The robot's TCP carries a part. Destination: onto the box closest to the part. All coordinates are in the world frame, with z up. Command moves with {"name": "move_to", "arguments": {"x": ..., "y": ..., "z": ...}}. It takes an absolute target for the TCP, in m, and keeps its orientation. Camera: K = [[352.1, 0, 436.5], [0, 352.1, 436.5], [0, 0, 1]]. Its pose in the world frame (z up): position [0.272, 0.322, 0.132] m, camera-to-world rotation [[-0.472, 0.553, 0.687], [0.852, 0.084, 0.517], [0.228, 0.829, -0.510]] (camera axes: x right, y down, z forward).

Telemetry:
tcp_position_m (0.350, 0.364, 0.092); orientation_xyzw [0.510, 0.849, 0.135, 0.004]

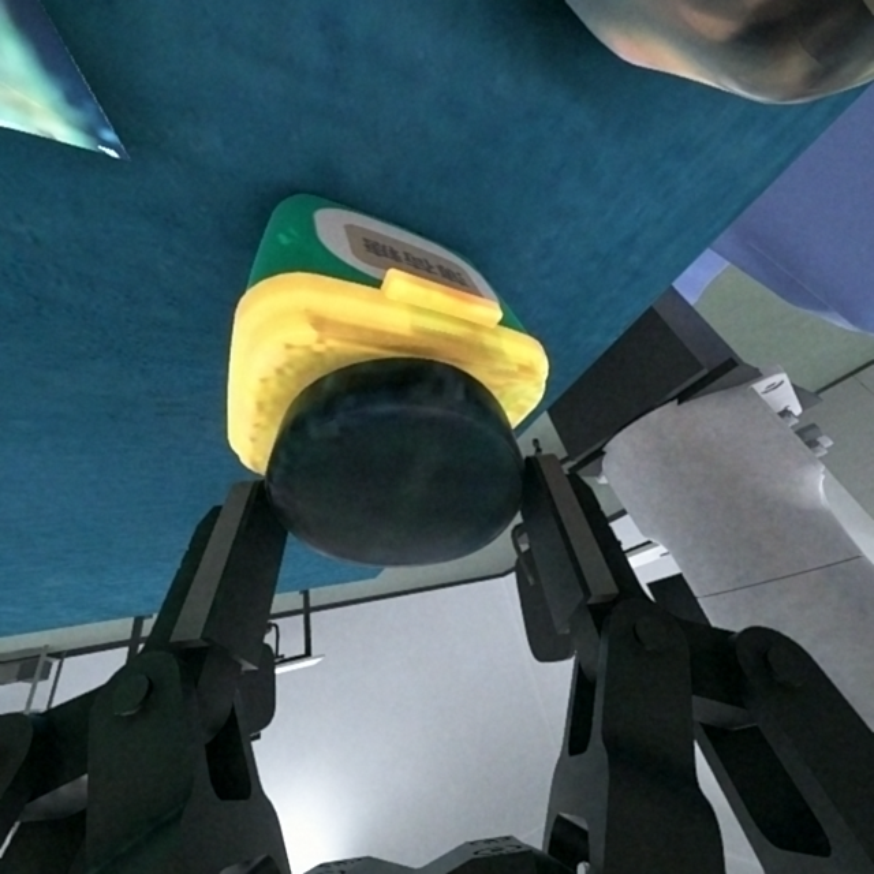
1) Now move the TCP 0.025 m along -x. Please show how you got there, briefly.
Now at (0.350, 0.364, 0.092)
Move by (-0.025, 0.000, 0.000)
x: 0.350 - 0.025 = 0.325
y: 0.364 + 0.000 = 0.364
z: 0.092 + 0.000 = 0.092
Answer: {"name": "move_to", "arguments": {"x": 0.325, "y": 0.364, "z": 0.092}}
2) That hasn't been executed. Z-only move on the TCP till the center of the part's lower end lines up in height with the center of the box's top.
{"name": "move_to", "arguments": {"x": 0.350, "y": 0.364, "z": 0.079}}
